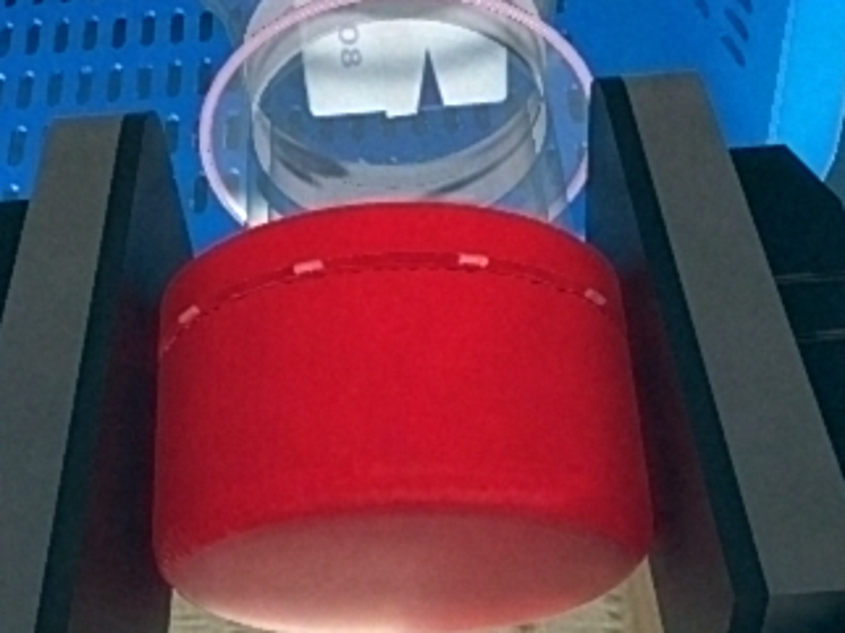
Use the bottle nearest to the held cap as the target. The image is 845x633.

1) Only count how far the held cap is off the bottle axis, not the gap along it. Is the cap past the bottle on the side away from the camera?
No
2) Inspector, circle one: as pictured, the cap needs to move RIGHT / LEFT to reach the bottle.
Right
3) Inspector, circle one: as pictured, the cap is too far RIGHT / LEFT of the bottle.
Left
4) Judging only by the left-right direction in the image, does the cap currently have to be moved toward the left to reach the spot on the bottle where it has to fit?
No
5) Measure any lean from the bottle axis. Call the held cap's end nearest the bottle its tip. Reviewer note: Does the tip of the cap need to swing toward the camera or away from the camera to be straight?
The tip needs to swing 13° away from the camera.
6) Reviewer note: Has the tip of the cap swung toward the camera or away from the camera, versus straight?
The tip has swung 13° toward the camera.
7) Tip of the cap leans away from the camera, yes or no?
No
